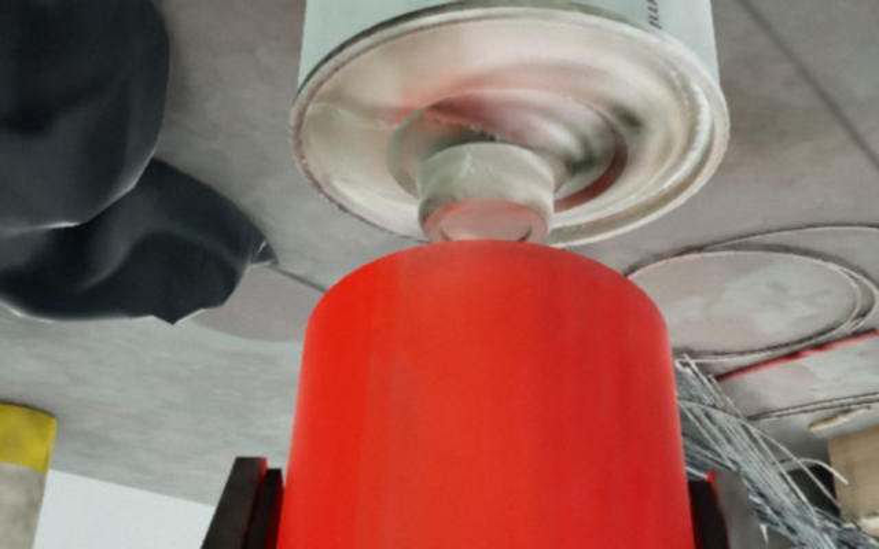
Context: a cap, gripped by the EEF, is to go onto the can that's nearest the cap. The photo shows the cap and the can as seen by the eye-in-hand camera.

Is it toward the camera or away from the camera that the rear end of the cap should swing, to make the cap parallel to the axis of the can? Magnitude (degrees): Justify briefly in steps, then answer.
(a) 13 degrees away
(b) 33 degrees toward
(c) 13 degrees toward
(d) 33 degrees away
If it were straight, the cap would be seen about 69° from end-on
It's seen about 56° from end-on
Its rear end leans 69 - 56 = 13° toward the camera, so its leading end points away from the camera
Final answer: a

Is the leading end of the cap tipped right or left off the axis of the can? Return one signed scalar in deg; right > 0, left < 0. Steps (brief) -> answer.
Leading end at (485, 358)
20 mm back along its center line: (484, 474)
If it were straight, that would be at (484, 485)
The difference has a component of 0.4 px left
At about 6.91 px/mm, that's 0.4 / 6.91 = 0.1 mm
Its rear end leans asin(0.1 / 20) = 0° that way
Final answer: 0

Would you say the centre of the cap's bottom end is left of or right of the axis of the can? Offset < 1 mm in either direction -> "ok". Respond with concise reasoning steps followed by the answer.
Leading end at (485, 358), can at (485, 230)
Gap along the axis ≈ 20.4 mm
Pushed straight on, it lands at (486, 241)
Its miss has a component of 1.1 px right
Scale that way ≈ 6.16 px/mm
Offset = 1.1 / 6.16 = 0.2 mm
Final answer: ok

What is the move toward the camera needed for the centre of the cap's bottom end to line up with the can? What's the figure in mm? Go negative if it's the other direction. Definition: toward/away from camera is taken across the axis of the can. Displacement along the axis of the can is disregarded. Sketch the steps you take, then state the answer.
Leading end at (485, 358), can at (485, 230)
Gap along the axis ≈ 20.4 mm
Pushed straight on, it lands at (486, 241)
Its miss has a component of 11.3 px away from the camera
Scale that way ≈ 2.89 px/mm
Offset = 11.3 / 2.89 = 3.9 mm
Final answer: 3.9
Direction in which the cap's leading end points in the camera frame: [0.04, -0.78, 0.63]
